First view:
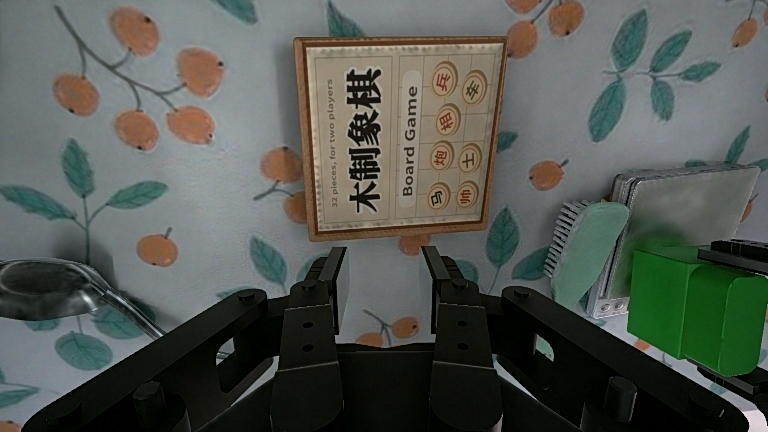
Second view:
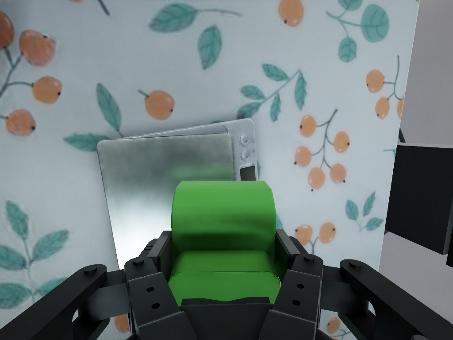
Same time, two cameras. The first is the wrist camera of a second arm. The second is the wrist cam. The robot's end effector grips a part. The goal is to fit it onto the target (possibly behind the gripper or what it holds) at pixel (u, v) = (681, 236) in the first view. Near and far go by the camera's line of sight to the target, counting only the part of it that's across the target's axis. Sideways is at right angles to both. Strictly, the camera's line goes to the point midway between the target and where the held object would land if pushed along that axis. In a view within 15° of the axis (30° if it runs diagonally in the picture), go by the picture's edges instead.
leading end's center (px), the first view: (667, 288)
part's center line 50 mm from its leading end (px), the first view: (748, 317)
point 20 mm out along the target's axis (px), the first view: (709, 249)
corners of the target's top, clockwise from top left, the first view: (635, 180), (763, 165), (719, 282), (606, 301)
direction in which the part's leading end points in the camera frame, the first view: [-0.16, -0.14, 0.98]
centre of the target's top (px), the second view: (176, 200)
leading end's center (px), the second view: (223, 220)
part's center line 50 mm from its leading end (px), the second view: (224, 256)
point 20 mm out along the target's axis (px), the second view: (177, 208)
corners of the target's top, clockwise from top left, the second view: (94, 140), (231, 128), (240, 248), (118, 274)
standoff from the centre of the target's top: 15 mm
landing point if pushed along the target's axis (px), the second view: (218, 214)
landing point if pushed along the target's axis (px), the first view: (650, 277)

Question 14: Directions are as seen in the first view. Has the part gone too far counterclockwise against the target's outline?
No

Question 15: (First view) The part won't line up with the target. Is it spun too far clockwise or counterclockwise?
It's spun 5° too far clockwise.

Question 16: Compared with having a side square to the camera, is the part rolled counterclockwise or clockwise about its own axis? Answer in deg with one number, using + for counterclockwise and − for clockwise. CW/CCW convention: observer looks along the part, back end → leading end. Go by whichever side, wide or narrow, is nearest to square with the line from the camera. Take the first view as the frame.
21

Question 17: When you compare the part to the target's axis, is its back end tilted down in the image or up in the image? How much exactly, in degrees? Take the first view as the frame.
up, 12 deg

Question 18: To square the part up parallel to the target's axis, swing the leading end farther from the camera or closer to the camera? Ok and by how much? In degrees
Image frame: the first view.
closer, 7 deg

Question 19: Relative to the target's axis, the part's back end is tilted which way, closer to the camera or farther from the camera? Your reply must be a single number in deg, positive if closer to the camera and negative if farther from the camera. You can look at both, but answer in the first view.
7
